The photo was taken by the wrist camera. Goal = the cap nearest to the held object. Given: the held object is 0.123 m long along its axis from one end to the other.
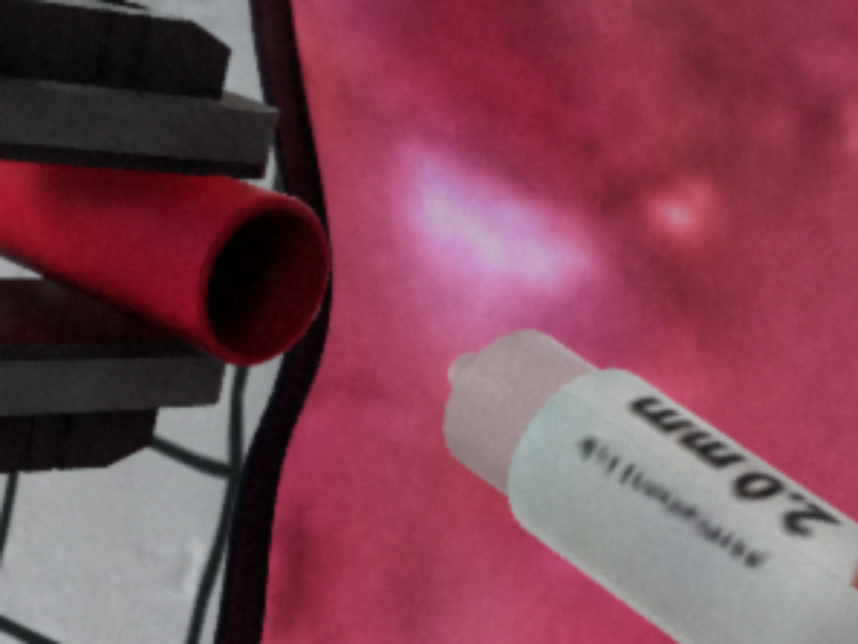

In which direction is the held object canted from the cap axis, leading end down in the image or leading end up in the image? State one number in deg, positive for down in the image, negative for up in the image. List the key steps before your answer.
Leading end at (457, 365)
30 mm back along its center line: (702, 537)
If it were straight, that would be at (736, 475)
The difference has a component of 70.1 px down in the image
At about 12.98 px/mm, that's 70.1 / 12.98 = 5.4 mm
Its rear end leans asin(5.4 / 30) = 10° that way, so its leading end points up in the image
So: -10
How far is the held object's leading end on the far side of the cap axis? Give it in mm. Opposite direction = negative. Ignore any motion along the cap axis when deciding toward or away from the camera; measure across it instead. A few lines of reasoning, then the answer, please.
Leading end at (457, 365), cap at (265, 283)
Gap along the axis ≈ 32.6 mm
Pushed straight in, it lands at (193, 261)
Its miss has a component of 74.7 px closer to the camera
Scale that way ≈ 8.04 px/mm
Offset = 74.7 / 8.04 = 9.3 mm
So: -9.3
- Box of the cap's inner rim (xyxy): [207, 209, 322, 355]
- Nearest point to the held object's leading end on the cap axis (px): (525, 385)
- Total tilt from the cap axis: 10°
